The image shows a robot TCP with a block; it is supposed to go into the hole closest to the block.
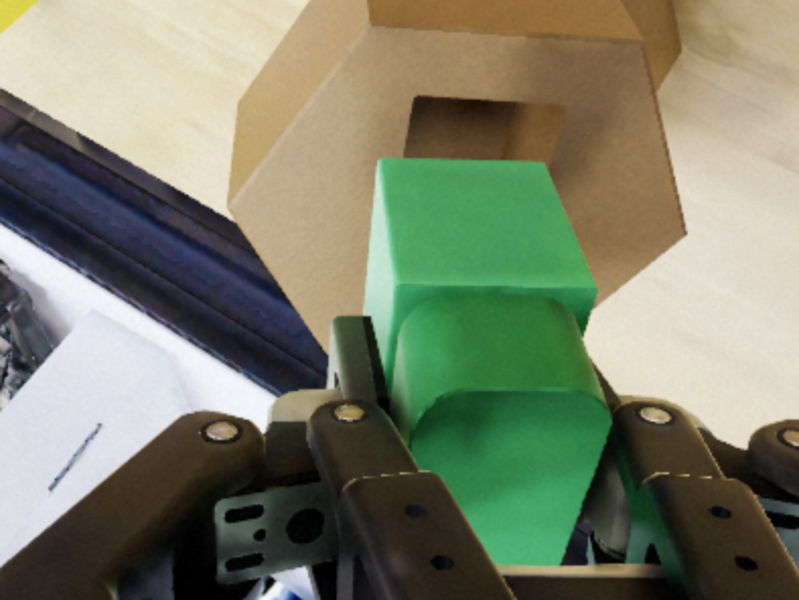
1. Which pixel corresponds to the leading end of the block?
(440, 292)

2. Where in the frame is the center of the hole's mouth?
(461, 222)

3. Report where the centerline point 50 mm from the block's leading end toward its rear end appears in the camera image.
(478, 484)

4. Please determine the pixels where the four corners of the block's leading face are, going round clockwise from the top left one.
(377, 156), (546, 161), (489, 400), (355, 398)

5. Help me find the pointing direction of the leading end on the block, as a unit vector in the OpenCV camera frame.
[-0.01, -0.64, 0.77]

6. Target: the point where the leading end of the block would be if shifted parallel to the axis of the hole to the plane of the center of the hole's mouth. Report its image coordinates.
(427, 213)

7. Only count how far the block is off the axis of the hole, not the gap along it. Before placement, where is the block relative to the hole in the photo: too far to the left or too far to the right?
It's too far to the left.

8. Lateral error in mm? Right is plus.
-7 mm

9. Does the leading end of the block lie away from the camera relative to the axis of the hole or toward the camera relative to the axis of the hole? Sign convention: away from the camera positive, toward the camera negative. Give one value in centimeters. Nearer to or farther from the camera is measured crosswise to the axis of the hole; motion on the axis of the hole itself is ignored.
-0.5

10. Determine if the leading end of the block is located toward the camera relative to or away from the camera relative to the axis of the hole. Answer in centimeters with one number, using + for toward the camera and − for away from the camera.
0.5

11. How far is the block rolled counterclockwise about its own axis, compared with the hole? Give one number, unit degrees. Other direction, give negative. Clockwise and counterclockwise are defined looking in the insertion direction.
2

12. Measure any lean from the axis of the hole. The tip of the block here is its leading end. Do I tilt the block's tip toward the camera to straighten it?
Yes.

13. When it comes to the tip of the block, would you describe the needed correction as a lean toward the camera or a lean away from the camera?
Toward

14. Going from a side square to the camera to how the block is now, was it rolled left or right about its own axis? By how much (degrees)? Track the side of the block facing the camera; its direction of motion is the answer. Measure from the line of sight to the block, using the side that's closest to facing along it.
right, 16°

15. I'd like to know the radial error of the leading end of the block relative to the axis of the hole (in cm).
0.9 cm
